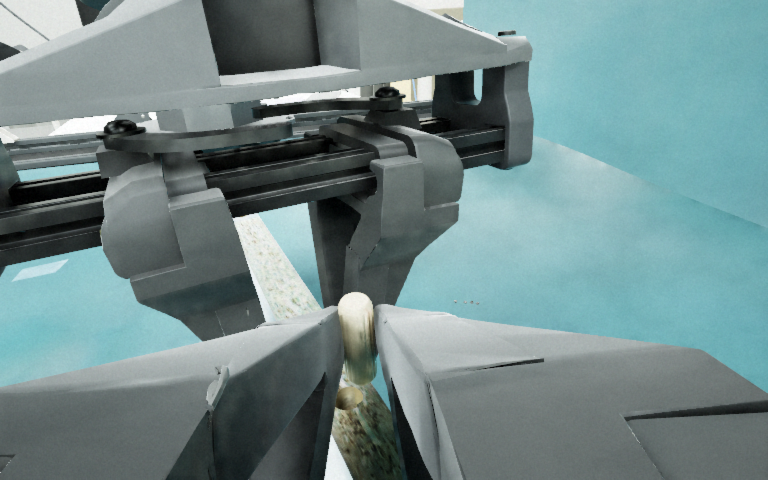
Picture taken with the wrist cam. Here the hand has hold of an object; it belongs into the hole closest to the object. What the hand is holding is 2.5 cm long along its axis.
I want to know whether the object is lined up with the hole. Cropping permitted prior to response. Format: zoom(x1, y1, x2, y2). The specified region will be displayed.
zoom(260, 260, 430, 430)
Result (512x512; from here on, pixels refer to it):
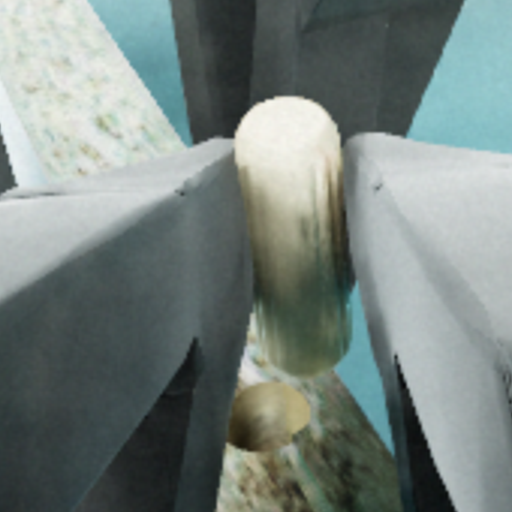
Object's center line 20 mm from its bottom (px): (289, 168)
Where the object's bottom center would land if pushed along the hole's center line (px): (312, 416)

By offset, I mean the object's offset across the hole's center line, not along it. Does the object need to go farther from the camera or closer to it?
Farther from the camera, by 0.8 mm.

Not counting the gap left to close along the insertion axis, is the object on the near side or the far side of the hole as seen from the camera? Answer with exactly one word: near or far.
near

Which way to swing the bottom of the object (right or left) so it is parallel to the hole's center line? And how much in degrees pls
0°
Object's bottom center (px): (306, 352)
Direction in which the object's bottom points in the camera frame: [0.04, 0.85, 0.52]
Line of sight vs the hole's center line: 47°

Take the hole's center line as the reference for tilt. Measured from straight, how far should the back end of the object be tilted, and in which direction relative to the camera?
7°, away from the camera

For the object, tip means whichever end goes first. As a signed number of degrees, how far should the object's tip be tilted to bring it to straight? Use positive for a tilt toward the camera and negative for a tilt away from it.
+7°
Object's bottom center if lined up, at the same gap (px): (257, 351)
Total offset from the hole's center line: 4.1 mm
